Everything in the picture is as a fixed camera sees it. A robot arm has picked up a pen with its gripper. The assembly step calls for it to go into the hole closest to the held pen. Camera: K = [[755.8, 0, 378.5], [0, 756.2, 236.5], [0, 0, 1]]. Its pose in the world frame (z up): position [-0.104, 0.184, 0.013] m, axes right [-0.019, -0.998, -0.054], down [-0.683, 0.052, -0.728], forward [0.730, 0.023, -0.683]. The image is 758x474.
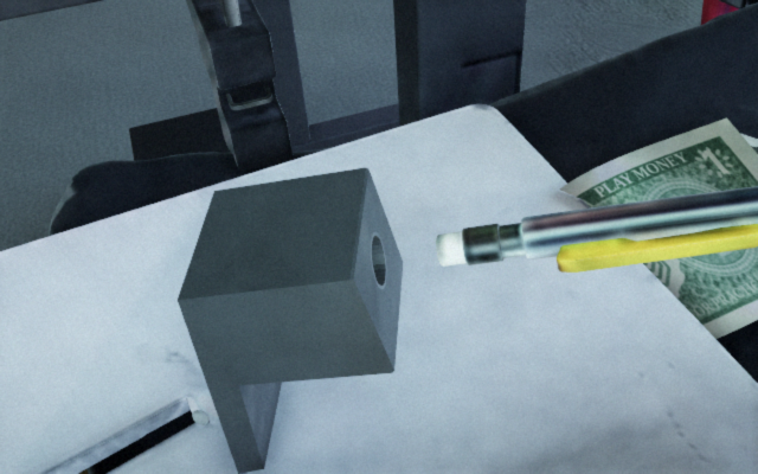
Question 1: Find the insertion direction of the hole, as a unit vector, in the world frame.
[0.11, 0.97, -0.21]
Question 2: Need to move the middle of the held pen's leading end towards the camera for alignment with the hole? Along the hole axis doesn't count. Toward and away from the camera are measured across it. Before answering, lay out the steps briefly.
Leading end at (438,250), hole at (378,260)
Gap along the axis ≈ 12.6 mm
Pushed straight in, it lands at (376,258)
Its miss has a component of 2.3 px towards the camera
Scale that way ≈ 1.27 px/mm
Offset = 2.3 / 1.27 = 1.8 mm
Answer: No
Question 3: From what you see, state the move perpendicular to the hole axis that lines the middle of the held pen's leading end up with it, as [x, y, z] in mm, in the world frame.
[0.9, -0.4, -1.6]
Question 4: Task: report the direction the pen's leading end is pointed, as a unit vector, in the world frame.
[0.11, 0.97, -0.22]
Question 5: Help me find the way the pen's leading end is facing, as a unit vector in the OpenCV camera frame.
[-0.96, 0.13, 0.25]
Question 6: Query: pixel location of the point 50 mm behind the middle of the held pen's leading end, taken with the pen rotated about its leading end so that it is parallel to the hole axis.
(716,216)
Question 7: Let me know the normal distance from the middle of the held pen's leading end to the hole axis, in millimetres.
1.9 mm
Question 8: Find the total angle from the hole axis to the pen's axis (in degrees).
1°
